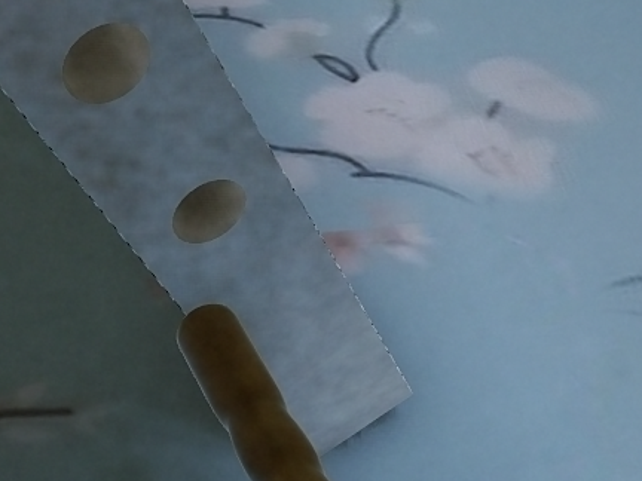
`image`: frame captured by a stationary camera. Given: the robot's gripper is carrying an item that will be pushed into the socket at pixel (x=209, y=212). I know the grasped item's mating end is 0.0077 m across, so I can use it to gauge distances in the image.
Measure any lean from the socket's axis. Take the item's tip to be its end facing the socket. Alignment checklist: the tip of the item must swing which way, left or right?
left
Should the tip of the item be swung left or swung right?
It should be swung left.
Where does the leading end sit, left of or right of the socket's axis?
left
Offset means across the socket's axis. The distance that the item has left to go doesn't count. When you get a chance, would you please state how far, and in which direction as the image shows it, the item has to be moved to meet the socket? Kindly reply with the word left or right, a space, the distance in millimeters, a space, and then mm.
right 7.8 mm
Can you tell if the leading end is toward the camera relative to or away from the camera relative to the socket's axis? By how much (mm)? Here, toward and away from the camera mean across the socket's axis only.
away, 6.6 mm
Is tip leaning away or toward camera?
away
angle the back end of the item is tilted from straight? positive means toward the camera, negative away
+13.4°
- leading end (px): (205,327)
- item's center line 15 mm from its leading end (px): (247,402)
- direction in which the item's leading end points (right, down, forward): [-0.36, -0.64, 0.68]
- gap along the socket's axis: 8.9 mm
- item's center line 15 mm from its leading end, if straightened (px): (261,417)
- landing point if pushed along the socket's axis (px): (174,277)
